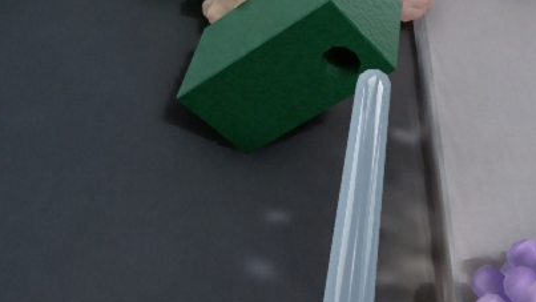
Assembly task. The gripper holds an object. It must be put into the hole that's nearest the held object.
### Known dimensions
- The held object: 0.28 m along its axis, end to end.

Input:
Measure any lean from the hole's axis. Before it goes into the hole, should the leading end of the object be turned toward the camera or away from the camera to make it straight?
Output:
toward
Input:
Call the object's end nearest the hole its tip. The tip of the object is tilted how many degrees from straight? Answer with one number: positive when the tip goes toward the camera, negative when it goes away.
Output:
-9.1°
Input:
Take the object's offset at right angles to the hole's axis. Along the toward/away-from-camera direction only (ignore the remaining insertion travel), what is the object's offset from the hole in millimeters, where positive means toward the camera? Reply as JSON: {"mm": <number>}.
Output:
{"mm": -1}
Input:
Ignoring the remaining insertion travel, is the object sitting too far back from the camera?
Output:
Yes.
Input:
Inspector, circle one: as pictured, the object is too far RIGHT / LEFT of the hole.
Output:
Right
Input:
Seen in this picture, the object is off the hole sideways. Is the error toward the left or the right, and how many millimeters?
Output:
Toward the right, 7 mm
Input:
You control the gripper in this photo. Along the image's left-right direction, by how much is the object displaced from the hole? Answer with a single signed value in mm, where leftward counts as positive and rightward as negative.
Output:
-7 mm
